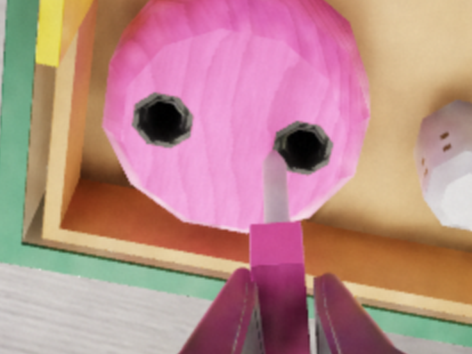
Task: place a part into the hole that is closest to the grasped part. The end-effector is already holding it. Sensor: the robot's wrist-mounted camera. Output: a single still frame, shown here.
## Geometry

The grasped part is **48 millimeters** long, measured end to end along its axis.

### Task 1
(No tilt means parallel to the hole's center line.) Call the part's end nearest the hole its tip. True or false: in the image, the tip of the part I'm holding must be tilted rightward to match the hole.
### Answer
True

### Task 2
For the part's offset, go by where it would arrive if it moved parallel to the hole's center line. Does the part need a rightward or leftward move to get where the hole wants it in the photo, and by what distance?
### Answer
Rightward, 5 mm

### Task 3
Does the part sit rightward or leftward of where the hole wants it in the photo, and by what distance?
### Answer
Leftward, 5 mm

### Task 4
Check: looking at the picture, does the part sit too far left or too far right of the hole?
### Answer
Too far left
